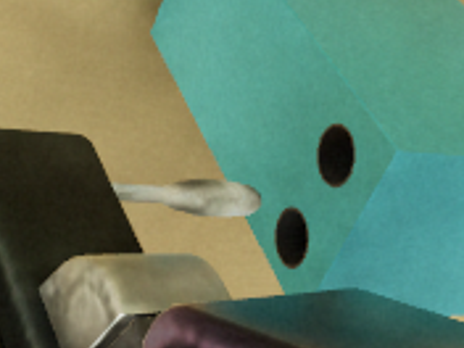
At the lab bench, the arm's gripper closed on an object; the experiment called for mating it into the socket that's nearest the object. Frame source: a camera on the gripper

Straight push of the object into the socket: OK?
Not yet. Swing the object's rear end 15 degrees away from the camera, pivoting on its leading end. Shift the object 6.3 mm down in the image and 1.7 mm toward the camera. Then push it straight in.
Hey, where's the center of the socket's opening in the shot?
x=291, y=237
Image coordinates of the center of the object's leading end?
x=257, y=200
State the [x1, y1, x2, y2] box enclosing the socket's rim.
[276, 209, 307, 265]
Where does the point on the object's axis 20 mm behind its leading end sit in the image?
x=172, y=195
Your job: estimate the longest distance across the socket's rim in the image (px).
56
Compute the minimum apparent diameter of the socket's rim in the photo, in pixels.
31
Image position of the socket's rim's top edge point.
x=291, y=209
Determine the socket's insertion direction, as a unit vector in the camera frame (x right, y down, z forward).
[0.87, 0.11, 0.48]
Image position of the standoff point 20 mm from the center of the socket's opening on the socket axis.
x=191, y=236
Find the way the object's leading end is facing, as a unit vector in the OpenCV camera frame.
[0.72, 0.16, 0.68]
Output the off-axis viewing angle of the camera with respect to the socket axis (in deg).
56
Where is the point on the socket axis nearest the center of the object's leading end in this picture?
x=261, y=237
